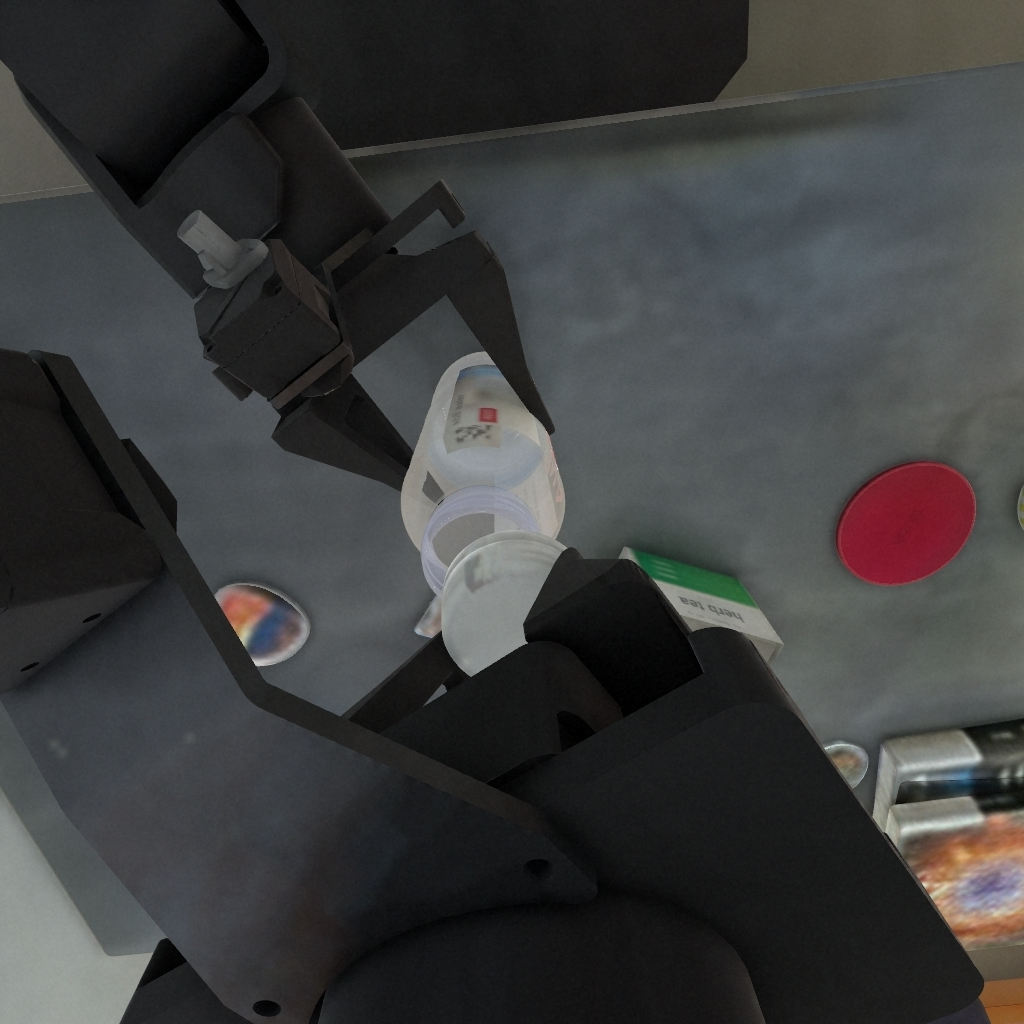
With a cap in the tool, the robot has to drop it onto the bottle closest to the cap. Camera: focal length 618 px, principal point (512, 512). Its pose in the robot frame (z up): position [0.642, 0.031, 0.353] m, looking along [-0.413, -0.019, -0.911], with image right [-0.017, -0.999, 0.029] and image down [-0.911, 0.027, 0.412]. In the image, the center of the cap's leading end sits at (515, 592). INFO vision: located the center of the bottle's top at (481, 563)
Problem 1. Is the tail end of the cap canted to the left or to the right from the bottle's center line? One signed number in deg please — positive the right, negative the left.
0
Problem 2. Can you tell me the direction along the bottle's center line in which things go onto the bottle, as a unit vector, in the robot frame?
[0.00, 0.00, -1.00]
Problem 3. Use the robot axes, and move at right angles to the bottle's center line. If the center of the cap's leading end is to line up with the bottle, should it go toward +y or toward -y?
+y
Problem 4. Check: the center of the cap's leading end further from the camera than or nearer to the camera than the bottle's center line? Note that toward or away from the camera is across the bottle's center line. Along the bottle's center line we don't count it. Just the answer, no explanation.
Further
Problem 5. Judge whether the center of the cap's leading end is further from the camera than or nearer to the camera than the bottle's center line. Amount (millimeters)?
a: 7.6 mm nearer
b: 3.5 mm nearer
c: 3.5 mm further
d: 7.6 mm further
d
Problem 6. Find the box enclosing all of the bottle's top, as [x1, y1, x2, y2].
[422, 510, 540, 613]
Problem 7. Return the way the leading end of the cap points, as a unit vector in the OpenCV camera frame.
[-0.02, -0.41, 0.91]
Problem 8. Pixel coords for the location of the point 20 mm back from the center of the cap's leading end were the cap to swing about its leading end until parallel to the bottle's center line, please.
(517, 633)
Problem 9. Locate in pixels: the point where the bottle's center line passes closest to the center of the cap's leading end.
(481, 570)
